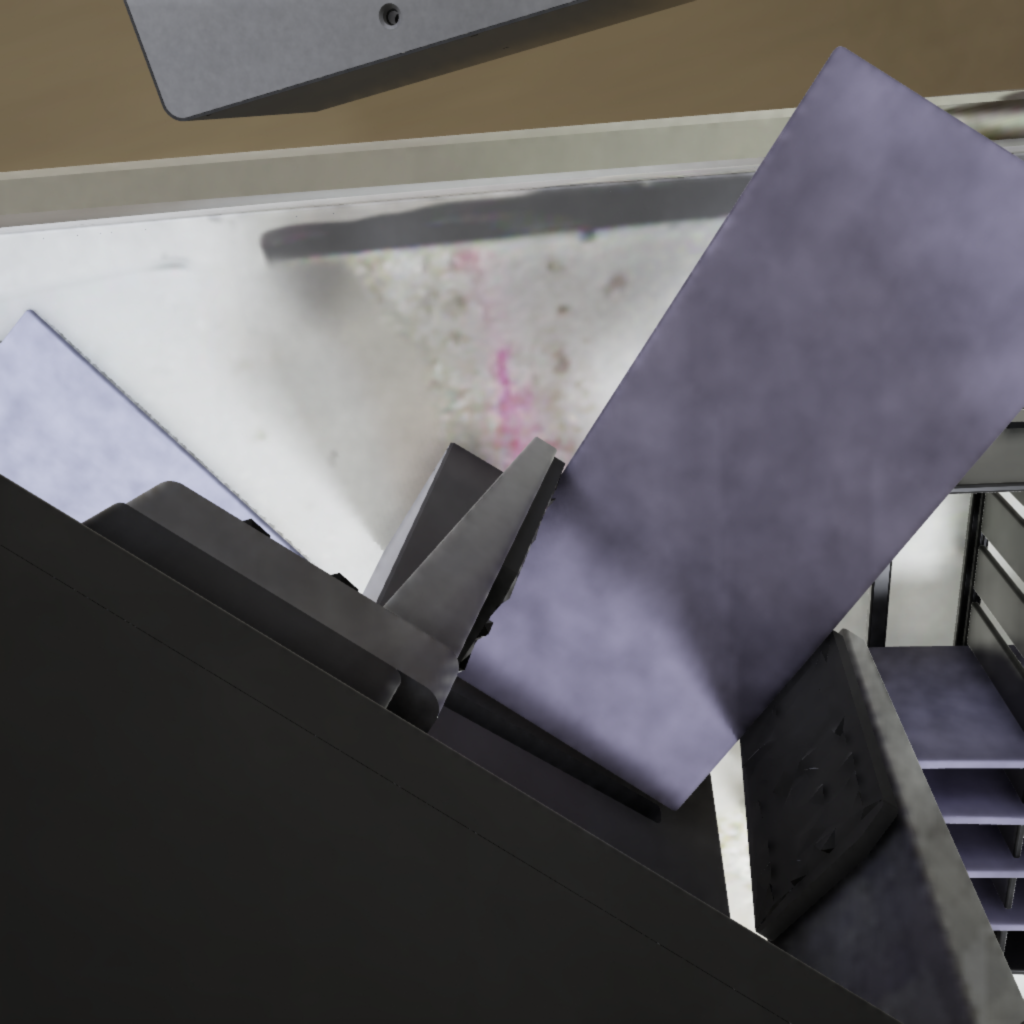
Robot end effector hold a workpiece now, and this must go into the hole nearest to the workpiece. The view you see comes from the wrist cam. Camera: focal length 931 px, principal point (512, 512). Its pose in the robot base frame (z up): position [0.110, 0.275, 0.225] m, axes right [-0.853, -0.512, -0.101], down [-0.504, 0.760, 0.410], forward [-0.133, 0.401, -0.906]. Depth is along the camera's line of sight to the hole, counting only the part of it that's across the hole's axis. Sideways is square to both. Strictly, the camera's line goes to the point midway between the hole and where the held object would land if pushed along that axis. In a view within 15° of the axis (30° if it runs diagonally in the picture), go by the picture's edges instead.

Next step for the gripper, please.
Turn the workpiece 7.2 degrees anticlockwise, as seen from its rear end. Shift the workpiece 1 mm to the left and 2 mm nearer to the camera. Then slide it straight in.
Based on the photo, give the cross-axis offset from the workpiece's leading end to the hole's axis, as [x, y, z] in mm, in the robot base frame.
[1.7, 0.0, 1.5]
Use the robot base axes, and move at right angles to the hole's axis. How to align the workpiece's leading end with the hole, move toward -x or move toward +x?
+x
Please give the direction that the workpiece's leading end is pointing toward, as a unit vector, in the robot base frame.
[-0.03, 1.00, 0.00]
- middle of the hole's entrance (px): (540, 748)
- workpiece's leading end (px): (558, 736)
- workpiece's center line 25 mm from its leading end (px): (638, 629)
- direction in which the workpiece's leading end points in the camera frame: [-0.49, 0.78, 0.40]
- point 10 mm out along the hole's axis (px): (572, 708)
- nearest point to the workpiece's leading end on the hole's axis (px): (549, 737)
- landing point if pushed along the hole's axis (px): (549, 747)
